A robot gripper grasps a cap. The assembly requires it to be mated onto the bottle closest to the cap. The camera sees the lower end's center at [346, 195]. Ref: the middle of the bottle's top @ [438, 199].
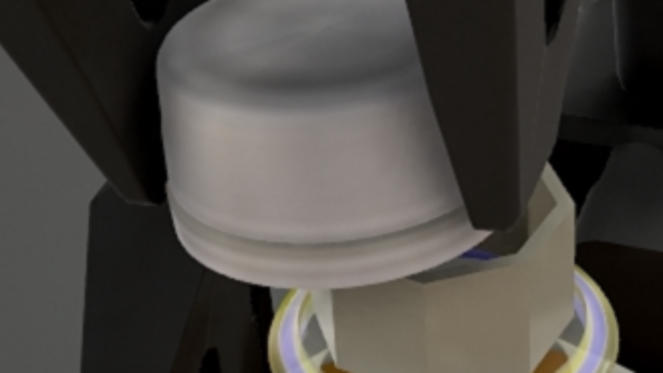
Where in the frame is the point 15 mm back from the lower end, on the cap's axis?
[326, 38]
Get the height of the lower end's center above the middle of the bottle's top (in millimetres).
2.7 mm
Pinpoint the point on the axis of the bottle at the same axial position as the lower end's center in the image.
[437, 174]
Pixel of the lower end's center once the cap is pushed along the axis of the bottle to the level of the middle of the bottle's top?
[348, 220]
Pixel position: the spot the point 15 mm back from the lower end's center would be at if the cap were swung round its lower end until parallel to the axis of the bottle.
[336, 46]
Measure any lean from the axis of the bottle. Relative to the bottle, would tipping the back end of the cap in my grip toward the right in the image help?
Yes
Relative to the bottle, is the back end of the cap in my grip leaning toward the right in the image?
No
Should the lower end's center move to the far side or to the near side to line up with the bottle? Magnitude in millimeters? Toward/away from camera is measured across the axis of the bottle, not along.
Far side, 2.4 mm
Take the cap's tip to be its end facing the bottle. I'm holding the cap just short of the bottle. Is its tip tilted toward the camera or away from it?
Toward the camera.
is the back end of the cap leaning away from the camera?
yes
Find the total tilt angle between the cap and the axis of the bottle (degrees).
6°
